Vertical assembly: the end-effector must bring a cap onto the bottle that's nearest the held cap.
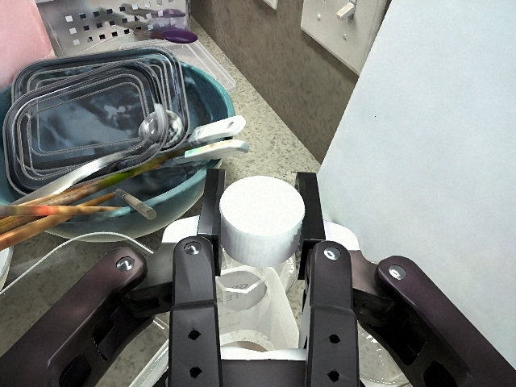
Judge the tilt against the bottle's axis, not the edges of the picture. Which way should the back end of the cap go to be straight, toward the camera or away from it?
Toward the camera, by 5.0°.
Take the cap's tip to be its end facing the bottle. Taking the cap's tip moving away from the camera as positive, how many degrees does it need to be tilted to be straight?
5.0°
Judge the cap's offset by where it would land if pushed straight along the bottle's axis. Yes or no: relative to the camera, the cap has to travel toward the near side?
Yes
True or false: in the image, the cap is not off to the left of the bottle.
True
